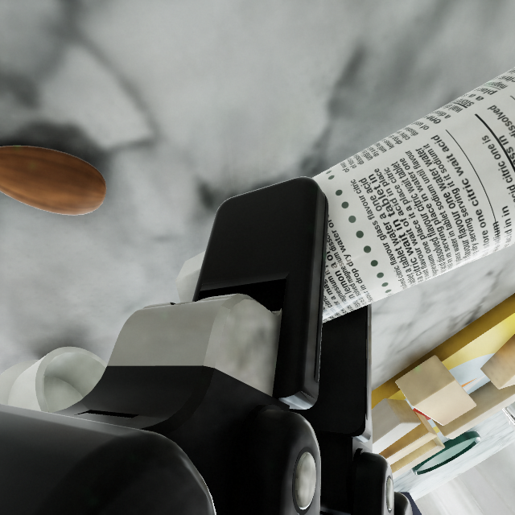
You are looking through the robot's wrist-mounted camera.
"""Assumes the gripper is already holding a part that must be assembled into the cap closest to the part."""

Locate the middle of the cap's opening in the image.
[87, 394]
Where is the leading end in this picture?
[207, 306]
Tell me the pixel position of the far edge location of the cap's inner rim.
[112, 375]
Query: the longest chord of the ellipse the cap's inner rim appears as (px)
99
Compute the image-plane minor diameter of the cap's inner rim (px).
72
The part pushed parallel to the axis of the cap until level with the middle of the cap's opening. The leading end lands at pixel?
[84, 397]
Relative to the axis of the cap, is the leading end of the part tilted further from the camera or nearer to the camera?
further
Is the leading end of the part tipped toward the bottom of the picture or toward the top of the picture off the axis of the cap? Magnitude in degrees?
10° up
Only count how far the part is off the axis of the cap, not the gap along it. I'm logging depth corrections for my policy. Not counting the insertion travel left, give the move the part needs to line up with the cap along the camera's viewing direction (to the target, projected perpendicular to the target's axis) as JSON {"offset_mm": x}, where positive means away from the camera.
{"offset_mm": 2}
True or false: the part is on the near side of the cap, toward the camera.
True
